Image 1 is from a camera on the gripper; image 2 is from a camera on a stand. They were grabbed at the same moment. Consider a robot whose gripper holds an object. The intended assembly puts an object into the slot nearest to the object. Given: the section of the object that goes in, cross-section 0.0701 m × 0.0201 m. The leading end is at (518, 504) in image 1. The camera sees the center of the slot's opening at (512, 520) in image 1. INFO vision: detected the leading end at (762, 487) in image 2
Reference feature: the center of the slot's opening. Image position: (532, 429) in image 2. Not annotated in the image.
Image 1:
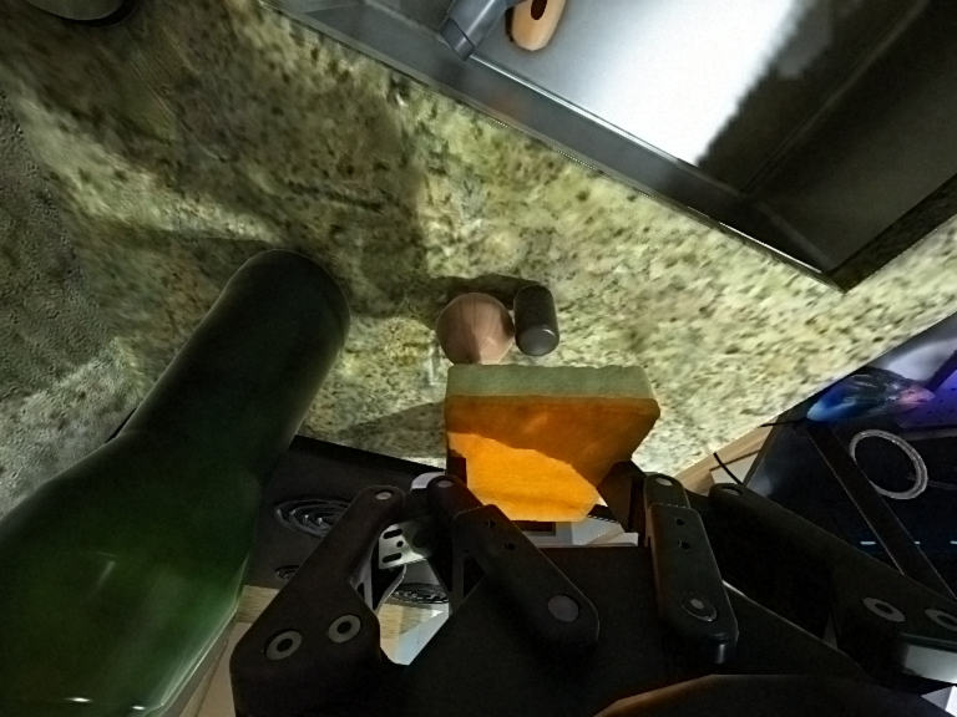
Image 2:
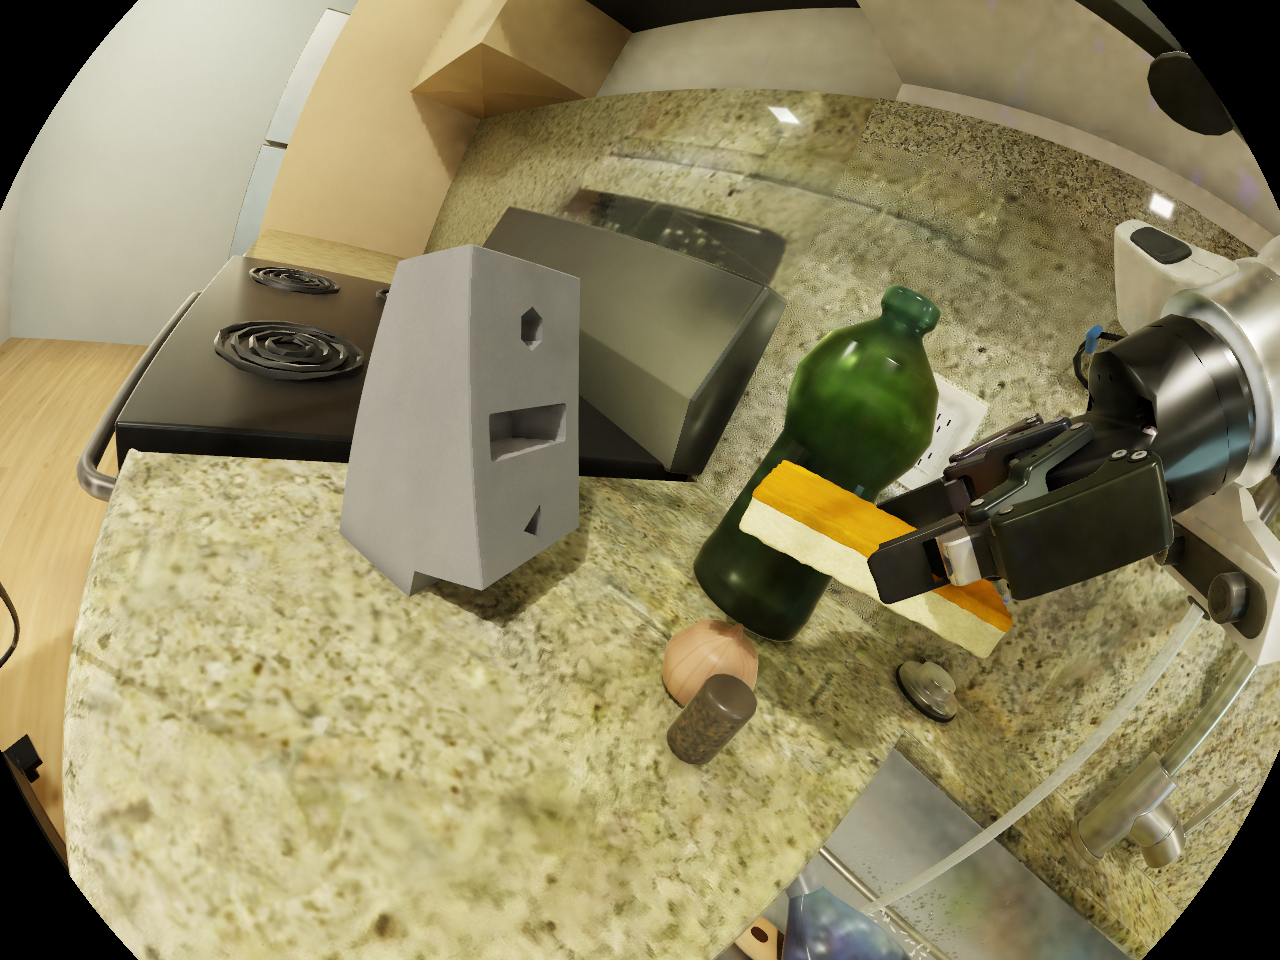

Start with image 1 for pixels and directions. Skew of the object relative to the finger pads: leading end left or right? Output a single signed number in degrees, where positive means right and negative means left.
2
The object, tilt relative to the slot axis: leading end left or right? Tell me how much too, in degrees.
6° left
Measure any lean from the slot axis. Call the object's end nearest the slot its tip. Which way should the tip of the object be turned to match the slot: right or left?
Right
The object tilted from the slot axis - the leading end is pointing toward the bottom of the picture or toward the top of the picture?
down
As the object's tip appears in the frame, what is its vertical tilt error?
Tip tilted down
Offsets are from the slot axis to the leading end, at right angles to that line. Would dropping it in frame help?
Yes
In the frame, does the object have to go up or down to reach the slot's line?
It has to go down in the frame.
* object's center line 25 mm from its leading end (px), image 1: (523, 487)
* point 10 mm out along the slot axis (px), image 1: (512, 521)
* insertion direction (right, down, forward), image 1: [0.10, 0.34, 0.94]
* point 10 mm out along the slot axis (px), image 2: (548, 430)
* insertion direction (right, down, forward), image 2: [-0.94, -0.10, 0.33]
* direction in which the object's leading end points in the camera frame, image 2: [-0.83, -0.45, 0.32]
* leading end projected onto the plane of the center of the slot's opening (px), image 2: (527, 463)
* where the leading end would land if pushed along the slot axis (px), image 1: (518, 499)
